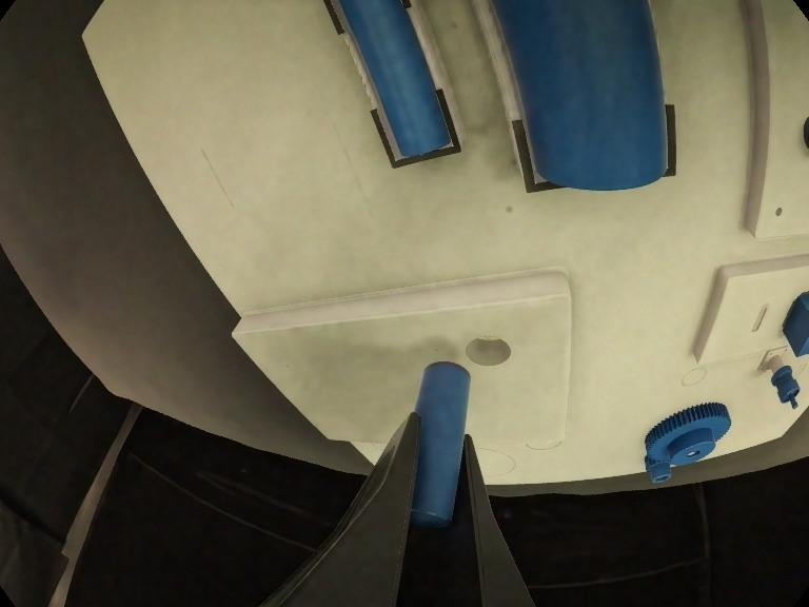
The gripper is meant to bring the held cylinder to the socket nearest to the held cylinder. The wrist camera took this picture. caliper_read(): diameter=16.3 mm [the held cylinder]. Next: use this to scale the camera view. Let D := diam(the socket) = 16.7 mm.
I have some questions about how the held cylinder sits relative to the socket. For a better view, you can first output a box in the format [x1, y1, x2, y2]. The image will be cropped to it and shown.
[350, 270, 620, 540]
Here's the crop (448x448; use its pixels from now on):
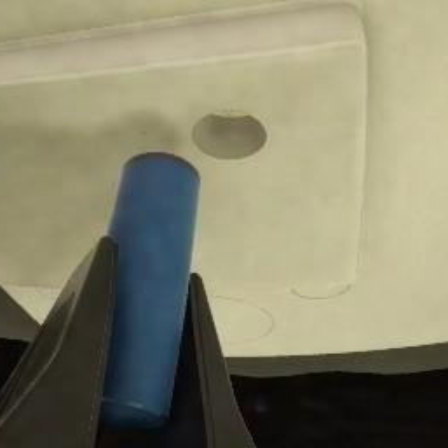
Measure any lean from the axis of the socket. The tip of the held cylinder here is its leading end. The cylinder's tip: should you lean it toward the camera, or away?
toward
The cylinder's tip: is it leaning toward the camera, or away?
away
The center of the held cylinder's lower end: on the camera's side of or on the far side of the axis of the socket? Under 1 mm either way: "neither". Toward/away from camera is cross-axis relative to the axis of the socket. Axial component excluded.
camera's side
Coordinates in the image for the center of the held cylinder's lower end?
(161, 177)
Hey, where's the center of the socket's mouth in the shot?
(228, 137)
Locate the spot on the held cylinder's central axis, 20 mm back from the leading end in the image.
(146, 261)
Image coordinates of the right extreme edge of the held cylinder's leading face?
(201, 181)
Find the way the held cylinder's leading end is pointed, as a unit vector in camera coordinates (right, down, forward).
[0.21, -0.62, 0.75]
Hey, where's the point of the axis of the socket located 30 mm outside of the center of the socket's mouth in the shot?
(221, 256)
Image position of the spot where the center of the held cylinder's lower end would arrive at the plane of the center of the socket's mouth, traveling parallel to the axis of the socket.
(169, 121)
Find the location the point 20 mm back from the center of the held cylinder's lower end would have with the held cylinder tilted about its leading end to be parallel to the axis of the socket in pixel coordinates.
(147, 264)
